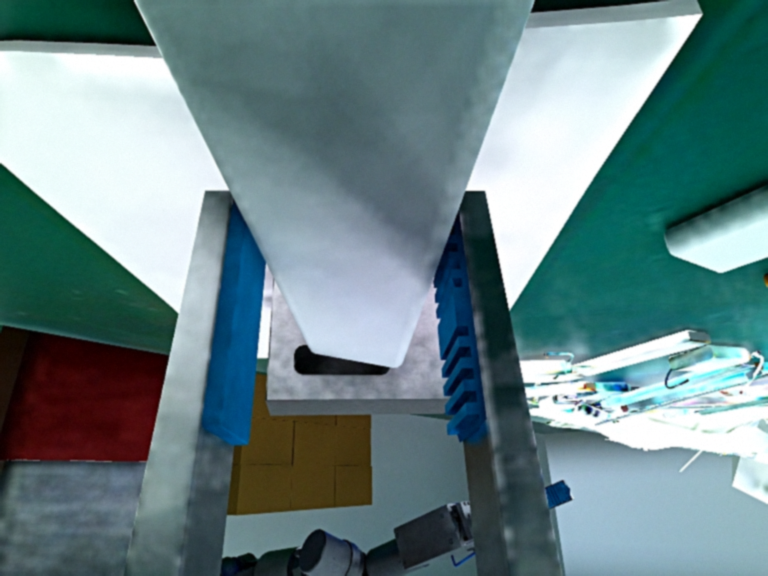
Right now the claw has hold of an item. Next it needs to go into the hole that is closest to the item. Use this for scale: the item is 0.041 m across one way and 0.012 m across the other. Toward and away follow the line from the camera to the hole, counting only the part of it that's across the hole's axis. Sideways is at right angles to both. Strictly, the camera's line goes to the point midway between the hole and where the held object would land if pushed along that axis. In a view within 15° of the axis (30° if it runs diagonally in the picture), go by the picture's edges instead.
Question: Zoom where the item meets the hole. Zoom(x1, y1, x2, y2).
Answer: zoom(250, 130, 540, 420)
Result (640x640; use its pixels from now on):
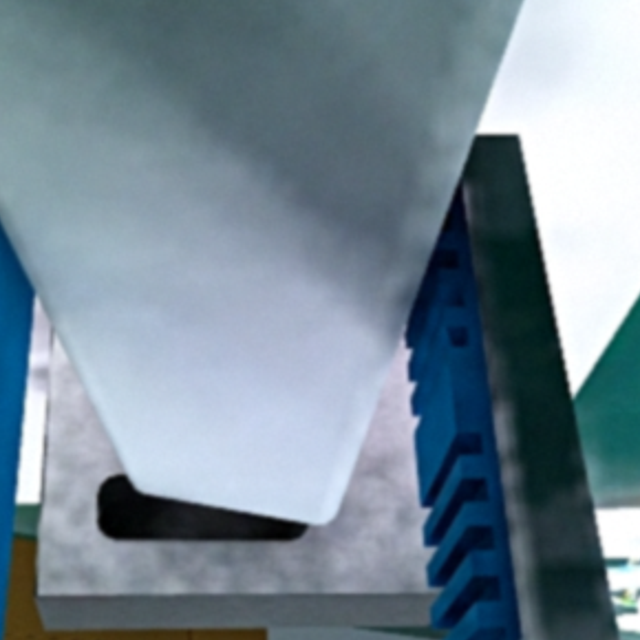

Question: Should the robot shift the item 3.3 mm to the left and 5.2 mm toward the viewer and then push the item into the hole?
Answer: No. Swing the item's back end 7 deg to the right and 5 deg away from the viewer, pivoting on its leading end. Twist it 12 deg anticlockwise, as seen from its back end. Then make that move, and push it straight in.

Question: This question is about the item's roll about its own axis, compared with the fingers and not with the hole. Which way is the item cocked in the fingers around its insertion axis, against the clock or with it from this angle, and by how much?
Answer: With the clock, 12°

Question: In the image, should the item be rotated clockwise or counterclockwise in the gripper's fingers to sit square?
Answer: counterclockwise
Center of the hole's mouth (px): [204, 507]
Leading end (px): [235, 478]
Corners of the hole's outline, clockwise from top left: [98, 473], [307, 477], [310, 540], [95, 540]
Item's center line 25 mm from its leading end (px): [233, 444]
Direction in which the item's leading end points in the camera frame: [-0.04, 0.35, 0.93]
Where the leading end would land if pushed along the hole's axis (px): [230, 490]
